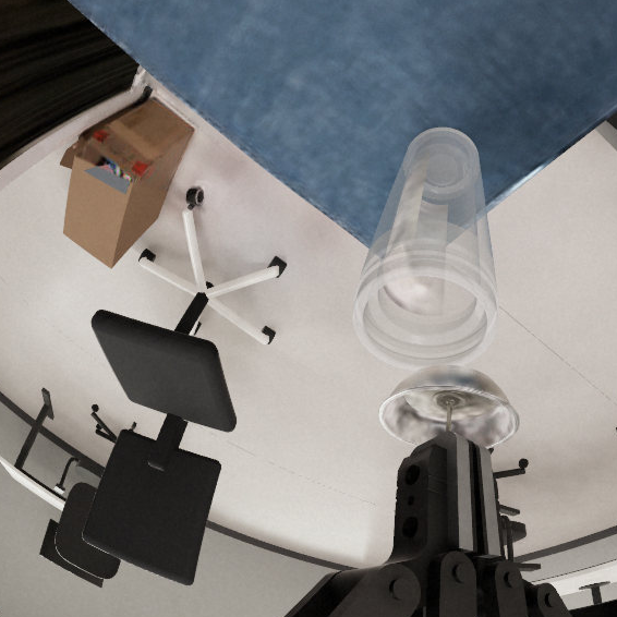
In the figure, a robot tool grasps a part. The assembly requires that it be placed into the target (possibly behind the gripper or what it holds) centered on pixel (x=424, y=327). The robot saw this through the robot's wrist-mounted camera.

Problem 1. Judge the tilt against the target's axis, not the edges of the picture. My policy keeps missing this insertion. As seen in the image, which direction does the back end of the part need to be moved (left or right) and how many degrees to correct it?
Right, 4 degrees

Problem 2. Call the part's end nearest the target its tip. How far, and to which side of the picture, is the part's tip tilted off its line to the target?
4° to the right

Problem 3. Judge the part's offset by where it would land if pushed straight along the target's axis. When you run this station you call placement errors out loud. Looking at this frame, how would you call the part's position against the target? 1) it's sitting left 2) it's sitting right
2

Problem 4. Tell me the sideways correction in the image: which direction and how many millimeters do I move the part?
Left, 10.7 mm

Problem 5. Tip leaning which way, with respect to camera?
Toward the camera.

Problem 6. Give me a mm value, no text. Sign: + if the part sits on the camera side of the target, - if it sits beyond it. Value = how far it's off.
3.8

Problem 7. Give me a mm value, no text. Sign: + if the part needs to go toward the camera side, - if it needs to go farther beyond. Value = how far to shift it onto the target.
-3.8

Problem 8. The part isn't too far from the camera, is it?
No, it isn't.
